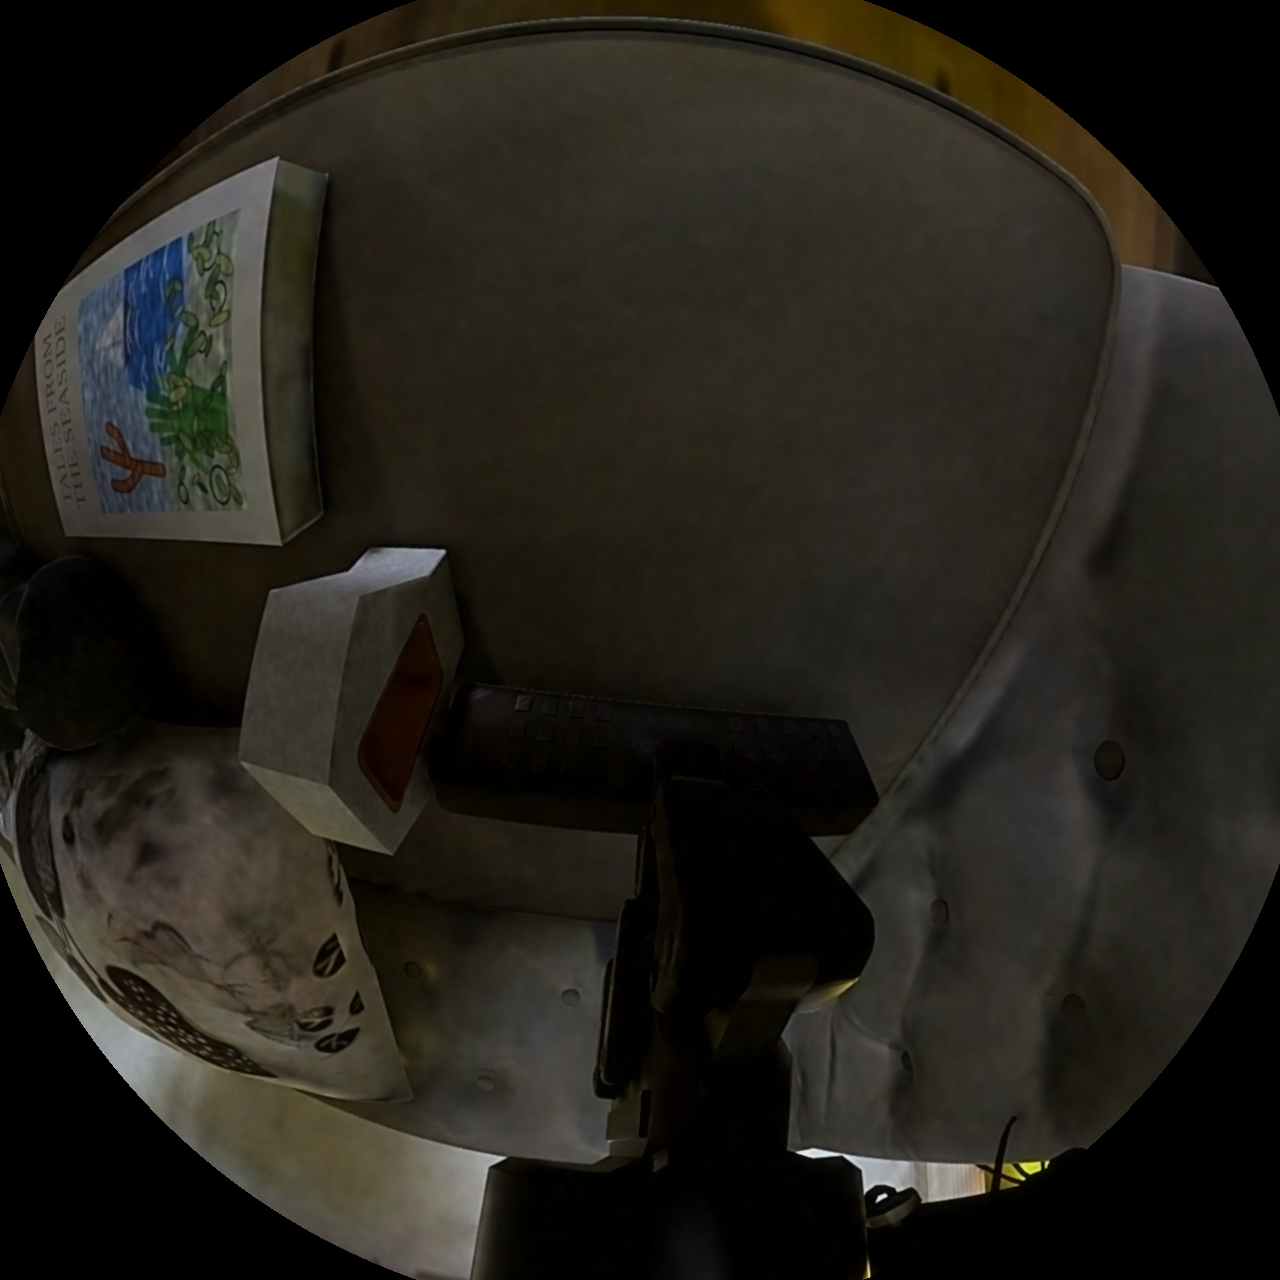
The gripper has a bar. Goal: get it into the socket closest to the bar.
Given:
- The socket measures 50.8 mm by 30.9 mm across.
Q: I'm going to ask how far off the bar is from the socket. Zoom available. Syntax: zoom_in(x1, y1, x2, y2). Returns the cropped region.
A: zoom_in(270, 350, 1010, 1090)
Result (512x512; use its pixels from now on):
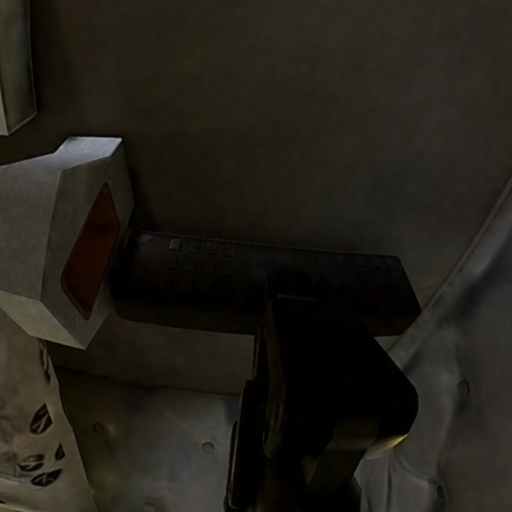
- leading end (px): (122, 272)
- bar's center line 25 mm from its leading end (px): (167, 279)
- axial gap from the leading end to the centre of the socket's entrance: 2.1 mm
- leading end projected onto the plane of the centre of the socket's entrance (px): (118, 271)
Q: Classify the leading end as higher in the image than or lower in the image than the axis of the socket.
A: lower
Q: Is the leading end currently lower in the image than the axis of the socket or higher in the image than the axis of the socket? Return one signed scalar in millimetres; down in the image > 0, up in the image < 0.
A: 8.9
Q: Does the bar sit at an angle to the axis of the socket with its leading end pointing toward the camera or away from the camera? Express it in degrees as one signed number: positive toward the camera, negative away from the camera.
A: 4
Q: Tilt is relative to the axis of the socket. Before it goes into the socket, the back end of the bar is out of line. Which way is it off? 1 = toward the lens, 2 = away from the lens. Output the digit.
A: 2
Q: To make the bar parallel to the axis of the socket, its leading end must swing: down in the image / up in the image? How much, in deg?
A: 1° down
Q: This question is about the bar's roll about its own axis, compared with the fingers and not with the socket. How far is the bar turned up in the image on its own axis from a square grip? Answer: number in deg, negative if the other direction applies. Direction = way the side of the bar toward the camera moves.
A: -8
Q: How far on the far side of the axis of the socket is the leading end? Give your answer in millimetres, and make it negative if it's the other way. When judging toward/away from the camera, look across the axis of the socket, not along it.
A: 33.5
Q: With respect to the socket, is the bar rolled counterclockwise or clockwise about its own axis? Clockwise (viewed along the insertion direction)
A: clockwise
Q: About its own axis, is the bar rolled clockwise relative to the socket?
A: yes
